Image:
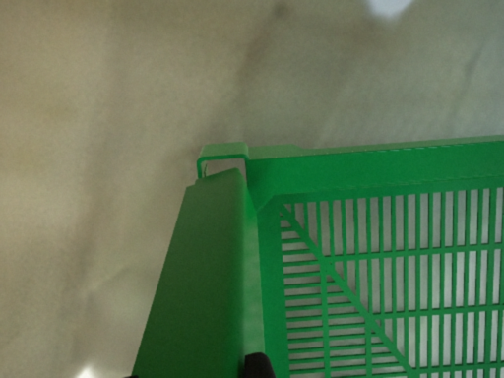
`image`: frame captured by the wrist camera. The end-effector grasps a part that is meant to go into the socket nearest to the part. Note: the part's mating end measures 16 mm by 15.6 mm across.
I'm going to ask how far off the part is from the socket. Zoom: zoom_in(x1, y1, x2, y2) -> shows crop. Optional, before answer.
zoom_in(170, 120, 300, 250)
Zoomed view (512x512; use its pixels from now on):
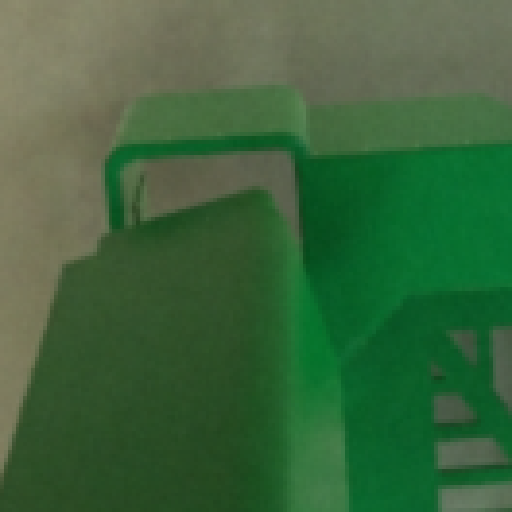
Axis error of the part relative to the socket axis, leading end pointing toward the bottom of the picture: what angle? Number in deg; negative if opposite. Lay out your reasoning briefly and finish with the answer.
Leading end at (212, 287)
30 mm back along its center line: (199, 417)
If it were straight, that would be at (201, 389)
The difference has a component of 28.5 px toward the bottom of the picture
At about 12.45 px/mm, that's 28.5 / 12.45 = 2.3 mm
Its rear end leans asin(2.3 / 30) = 4° that way, so its leading end points toward the top of the picture
Answer: -4
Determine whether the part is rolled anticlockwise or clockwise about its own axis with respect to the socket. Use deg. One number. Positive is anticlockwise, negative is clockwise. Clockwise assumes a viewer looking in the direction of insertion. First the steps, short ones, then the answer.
Across its leading end, its midline runs from (130, 312) to (295, 261)
Matched to the socket, that would run from (125, 293) to (299, 281)
So it's rolled about 14° anticlockwise
Answer: 14
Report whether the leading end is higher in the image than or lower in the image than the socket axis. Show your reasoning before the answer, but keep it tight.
Leading end at (212, 287), socket at (213, 239)
Gap along the axis ≈ 7.2 mm
Pushed straight in, it lands at (214, 267)
Its miss has a component of 27.3 px toward the bottom of the picture
Scale that way ≈ 10.5 px/mm
Offset = 27.3 / 10.5 = 2.6 mm
Answer: Lower
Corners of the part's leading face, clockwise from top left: (100, 234), (268, 182), (322, 339), (158, 389)
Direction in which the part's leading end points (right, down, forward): [-0.01, -0.33, 0.95]
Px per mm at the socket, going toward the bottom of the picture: 10.5
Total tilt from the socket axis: 4°
